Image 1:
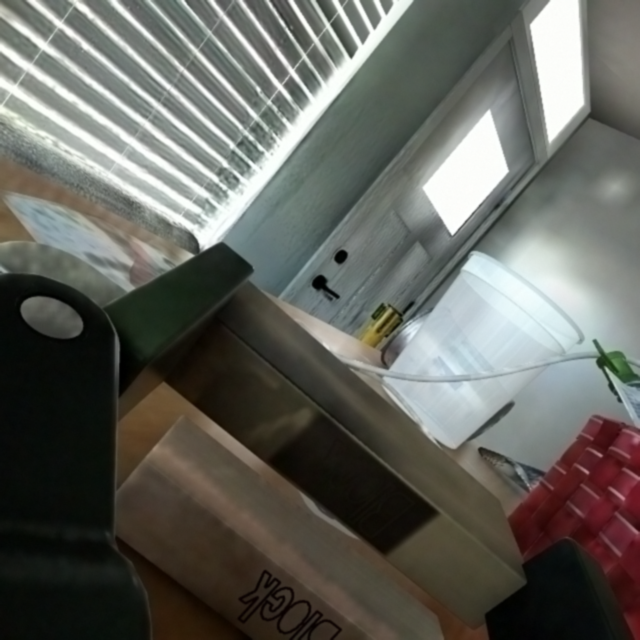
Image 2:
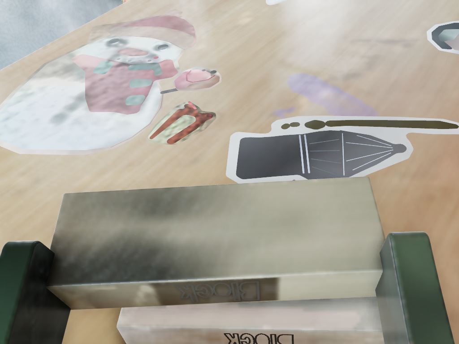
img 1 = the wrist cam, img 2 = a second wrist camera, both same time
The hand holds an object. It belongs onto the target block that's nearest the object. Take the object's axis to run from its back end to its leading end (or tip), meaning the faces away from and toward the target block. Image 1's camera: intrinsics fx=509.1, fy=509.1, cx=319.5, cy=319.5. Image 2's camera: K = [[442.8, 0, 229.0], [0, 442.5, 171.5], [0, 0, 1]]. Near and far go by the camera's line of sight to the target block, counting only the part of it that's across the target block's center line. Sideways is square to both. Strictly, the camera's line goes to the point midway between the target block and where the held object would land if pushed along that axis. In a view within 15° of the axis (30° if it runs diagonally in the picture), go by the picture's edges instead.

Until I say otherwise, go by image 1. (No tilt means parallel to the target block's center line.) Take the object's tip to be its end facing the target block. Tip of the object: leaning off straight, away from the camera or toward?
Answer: Away
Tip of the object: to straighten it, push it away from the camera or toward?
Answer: Toward
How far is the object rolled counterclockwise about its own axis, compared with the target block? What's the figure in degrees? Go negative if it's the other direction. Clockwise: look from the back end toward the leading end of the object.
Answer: 5
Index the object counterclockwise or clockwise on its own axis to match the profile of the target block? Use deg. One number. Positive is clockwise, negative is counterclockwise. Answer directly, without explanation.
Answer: 5
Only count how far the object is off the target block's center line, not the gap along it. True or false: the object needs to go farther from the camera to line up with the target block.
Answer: True
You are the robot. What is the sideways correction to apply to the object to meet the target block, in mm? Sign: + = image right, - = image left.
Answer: +8 mm
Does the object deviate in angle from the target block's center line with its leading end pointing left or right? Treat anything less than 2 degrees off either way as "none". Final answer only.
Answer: left
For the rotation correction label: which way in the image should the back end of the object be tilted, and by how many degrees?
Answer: Left, 6°
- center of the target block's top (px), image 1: [312, 548]
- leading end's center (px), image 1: [328, 470]
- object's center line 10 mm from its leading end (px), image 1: [364, 438]
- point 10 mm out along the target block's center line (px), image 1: [344, 513]
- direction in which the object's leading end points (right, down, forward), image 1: [-0.67, 0.69, 0.28]
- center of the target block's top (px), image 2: [257, 287]
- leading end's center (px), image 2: [219, 256]
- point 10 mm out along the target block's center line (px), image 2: [254, 266]
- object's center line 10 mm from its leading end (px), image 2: [215, 237]
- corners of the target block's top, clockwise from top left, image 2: [135, 250], [391, 249], [410, 333], [113, 328]
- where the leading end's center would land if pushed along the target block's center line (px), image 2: [226, 289]
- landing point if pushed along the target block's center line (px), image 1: [279, 524]
